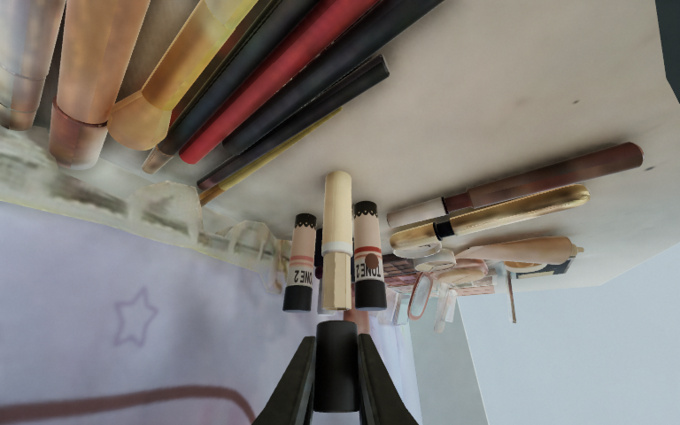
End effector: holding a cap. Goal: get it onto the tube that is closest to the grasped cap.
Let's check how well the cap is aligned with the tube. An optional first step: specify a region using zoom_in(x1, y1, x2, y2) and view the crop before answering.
zoom_in(280, 275, 430, 425)
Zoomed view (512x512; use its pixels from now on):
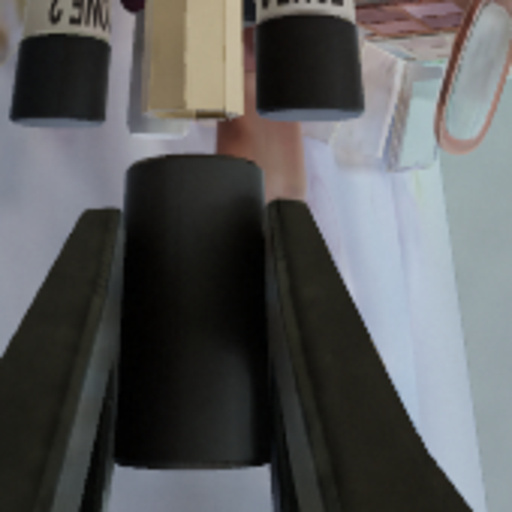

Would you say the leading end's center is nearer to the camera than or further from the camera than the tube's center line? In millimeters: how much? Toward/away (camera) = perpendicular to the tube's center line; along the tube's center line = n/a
Unclear from this view: probably between 6 mm nearer and 9 mm further. I'd look again from closer, or from another side.

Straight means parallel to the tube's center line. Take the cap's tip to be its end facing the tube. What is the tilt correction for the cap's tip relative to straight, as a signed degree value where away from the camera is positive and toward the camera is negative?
-7.9°

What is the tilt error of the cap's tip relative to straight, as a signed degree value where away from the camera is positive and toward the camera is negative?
+7.9°

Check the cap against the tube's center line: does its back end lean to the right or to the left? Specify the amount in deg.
0.6° right

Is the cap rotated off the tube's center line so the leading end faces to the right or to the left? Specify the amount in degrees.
0.6° left

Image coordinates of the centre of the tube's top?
(191, 115)

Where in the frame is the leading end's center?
(194, 167)

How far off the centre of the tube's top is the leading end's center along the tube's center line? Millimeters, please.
6 mm

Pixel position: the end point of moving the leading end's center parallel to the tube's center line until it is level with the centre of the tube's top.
(195, 115)

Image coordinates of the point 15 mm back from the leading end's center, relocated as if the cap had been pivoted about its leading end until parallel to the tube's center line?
(192, 304)

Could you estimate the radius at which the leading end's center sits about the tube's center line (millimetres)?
0

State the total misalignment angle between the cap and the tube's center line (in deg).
7.9
